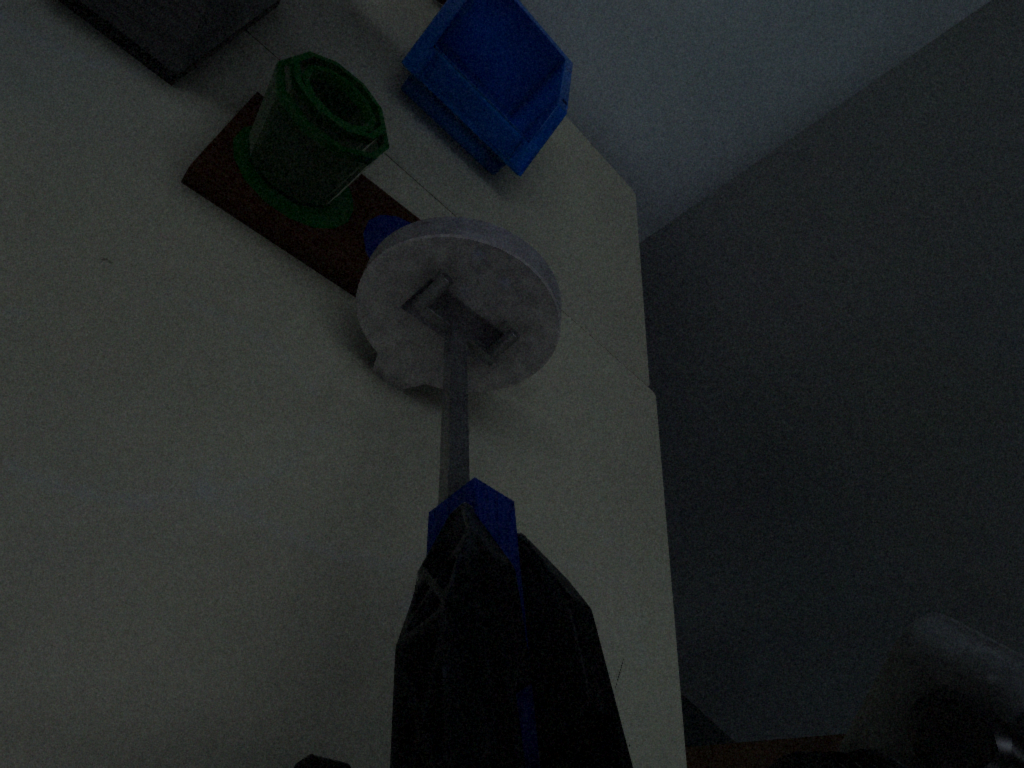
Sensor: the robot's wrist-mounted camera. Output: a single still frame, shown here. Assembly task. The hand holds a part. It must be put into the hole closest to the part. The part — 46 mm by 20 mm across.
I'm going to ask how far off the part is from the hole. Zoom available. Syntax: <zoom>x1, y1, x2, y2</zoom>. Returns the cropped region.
<zoom>250, 150, 730, 630</zoom>
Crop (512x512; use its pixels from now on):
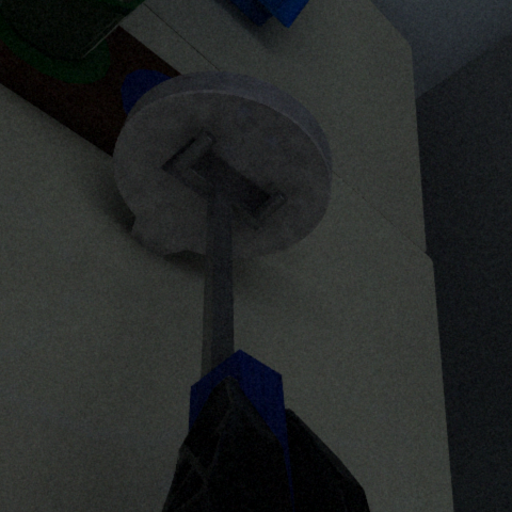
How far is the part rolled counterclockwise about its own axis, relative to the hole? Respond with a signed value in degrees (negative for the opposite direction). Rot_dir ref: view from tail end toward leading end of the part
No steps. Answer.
-1
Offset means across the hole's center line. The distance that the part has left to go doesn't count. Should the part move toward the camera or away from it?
away
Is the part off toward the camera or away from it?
toward
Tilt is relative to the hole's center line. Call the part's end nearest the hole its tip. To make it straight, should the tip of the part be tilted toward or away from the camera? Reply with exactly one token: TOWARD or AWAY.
TOWARD
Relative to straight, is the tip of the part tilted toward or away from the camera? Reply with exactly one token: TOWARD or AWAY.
AWAY
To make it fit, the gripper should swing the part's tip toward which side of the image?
Right
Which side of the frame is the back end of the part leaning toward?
Right
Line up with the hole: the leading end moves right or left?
Left
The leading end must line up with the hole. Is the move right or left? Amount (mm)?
3.4 mm left
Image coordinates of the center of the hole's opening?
x=221, y=186
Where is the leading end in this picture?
x=231, y=178
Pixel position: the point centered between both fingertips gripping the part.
x=254, y=399
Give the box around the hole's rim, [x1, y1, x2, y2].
[159, 136, 281, 229]
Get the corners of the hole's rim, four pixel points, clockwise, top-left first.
x=159, y=167, x=193, y=136, x=281, y=204, x=246, y=229
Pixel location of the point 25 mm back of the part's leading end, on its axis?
x=232, y=212
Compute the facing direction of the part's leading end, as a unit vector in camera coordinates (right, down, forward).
[-0.07, -0.61, 0.79]
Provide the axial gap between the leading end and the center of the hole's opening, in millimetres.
5.6
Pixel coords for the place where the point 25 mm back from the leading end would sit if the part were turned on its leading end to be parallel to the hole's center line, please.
x=223, y=220
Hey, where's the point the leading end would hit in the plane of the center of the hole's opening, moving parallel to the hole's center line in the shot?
x=233, y=170
